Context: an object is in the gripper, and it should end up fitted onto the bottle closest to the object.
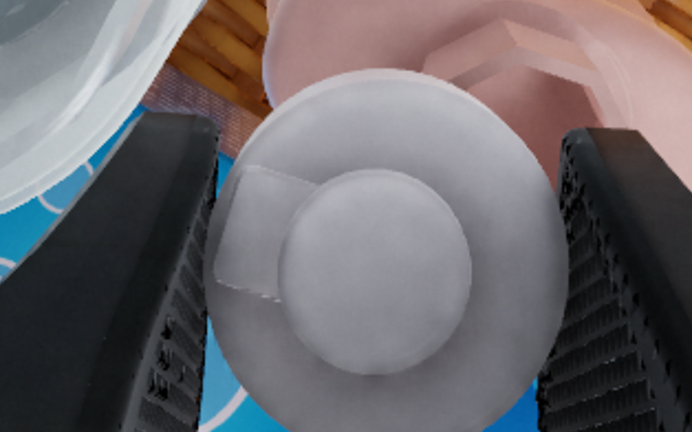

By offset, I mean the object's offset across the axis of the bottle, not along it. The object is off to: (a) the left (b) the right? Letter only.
a
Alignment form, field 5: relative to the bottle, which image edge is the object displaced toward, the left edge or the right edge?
Left edge
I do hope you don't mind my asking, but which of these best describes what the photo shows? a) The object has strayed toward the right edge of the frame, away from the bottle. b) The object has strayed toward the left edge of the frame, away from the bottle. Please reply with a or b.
b
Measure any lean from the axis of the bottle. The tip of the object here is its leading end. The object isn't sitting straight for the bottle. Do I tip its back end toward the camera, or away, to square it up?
Away
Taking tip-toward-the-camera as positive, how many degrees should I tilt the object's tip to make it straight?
8 degrees
